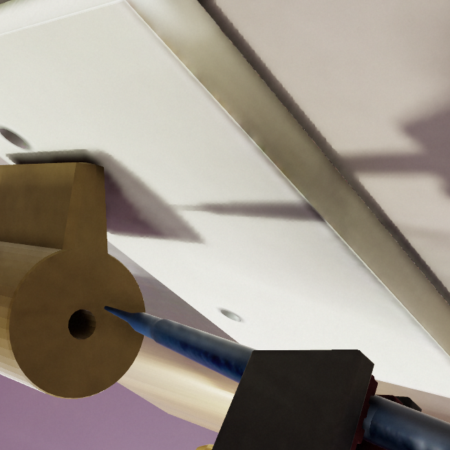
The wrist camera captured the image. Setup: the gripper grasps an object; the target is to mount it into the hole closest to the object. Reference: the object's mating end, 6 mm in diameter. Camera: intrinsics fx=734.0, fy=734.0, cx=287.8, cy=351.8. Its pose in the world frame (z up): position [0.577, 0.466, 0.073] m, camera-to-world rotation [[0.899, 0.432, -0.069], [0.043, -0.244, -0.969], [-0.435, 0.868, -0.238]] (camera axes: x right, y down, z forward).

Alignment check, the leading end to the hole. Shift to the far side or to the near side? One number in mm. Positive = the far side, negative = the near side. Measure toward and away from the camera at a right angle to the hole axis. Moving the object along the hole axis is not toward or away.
-4
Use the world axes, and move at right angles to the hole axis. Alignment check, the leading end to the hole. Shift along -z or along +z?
+z
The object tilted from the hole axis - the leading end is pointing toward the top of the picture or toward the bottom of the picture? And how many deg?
Up, 5 degrees
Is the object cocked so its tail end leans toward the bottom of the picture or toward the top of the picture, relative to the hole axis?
Down
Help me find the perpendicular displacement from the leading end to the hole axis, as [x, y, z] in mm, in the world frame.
[-1.5, 1.7, 6.4]
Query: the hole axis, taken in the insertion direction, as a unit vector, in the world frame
[-0.75, -0.66, 0.00]
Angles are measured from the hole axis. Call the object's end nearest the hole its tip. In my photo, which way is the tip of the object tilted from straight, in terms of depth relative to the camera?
Away from the camera
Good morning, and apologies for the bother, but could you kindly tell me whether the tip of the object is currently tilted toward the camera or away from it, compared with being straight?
Away
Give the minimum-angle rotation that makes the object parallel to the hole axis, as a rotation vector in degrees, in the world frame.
[-4, 4, 0]
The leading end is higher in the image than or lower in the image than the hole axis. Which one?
Higher
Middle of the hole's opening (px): x=82, y=324
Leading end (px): x=105, y=307
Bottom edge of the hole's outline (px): x=78, y=339
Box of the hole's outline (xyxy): [68, 309, 96, 339]
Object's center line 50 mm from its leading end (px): x=226, y=357
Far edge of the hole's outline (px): x=95, y=327
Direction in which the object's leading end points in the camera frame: [-0.66, -0.24, 0.71]
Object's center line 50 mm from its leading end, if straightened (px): x=237, y=337
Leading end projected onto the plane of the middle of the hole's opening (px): x=101, y=306
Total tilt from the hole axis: 5 degrees
